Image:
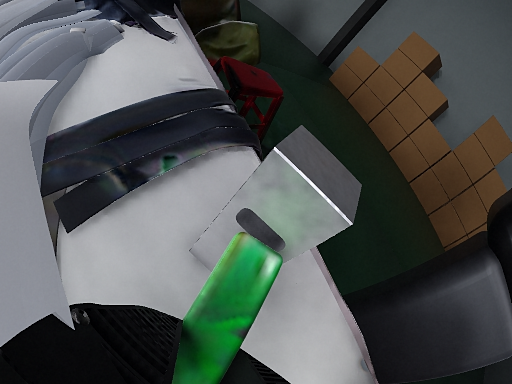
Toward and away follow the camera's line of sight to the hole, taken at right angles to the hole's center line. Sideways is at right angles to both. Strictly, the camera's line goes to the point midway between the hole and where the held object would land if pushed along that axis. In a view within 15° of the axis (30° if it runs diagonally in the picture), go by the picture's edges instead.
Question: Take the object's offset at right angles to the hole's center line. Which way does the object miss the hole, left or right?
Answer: right

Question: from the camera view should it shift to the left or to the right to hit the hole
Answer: to the left

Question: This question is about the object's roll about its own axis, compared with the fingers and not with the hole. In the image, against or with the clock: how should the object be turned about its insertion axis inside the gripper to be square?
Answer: with the clock

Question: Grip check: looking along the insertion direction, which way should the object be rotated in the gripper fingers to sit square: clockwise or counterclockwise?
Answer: Clockwise

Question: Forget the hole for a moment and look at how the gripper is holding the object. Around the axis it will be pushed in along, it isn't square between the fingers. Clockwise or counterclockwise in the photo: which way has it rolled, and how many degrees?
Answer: counterclockwise, 7 degrees

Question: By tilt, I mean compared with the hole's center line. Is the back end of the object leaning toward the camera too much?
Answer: No

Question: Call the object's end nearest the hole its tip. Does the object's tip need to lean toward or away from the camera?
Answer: It needs to lean away from the camera.

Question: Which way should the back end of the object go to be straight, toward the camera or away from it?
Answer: Toward the camera, by 14°.

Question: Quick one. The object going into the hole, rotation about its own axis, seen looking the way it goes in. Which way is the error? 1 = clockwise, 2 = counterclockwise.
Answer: 2

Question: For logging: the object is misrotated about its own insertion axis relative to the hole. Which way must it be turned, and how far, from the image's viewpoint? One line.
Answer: clockwise 6 degrees

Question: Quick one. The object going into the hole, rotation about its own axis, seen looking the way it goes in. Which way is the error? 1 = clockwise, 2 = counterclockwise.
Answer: 2

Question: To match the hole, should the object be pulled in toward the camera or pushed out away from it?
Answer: Pulled in

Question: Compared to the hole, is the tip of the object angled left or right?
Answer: Left.

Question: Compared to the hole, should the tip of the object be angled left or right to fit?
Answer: Right.
